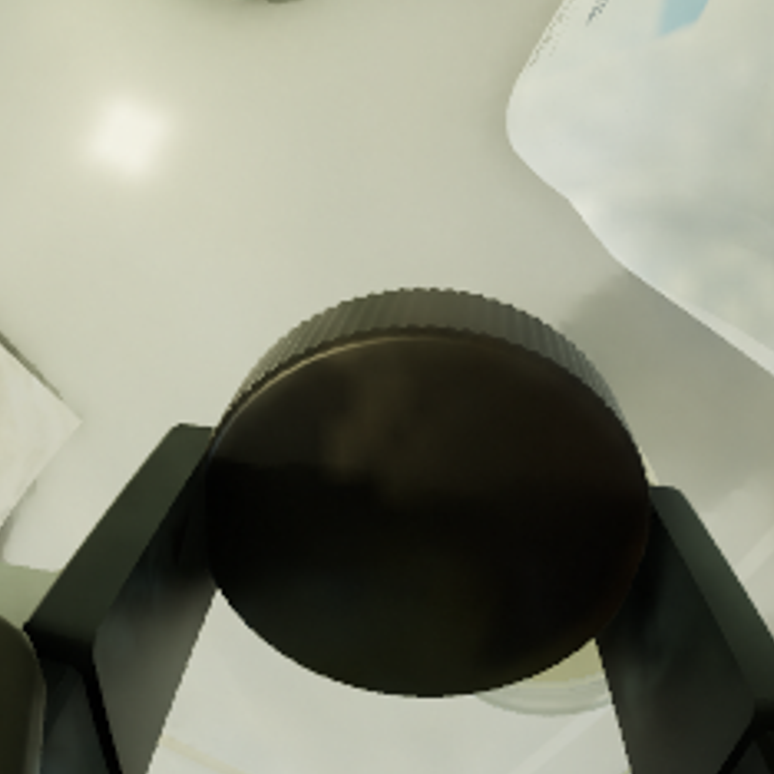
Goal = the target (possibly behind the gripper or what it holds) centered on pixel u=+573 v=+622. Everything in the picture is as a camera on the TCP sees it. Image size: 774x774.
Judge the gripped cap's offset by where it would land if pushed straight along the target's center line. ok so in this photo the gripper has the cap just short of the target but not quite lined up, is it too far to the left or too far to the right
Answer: too far to the left
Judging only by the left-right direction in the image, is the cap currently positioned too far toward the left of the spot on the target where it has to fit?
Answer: Yes
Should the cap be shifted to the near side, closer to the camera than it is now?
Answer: No
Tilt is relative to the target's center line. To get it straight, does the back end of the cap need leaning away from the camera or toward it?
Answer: Toward the camera
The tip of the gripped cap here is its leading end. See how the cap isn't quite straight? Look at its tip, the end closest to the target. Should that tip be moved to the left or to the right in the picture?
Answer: Left
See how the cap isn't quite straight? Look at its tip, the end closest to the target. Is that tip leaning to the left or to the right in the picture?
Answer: Right
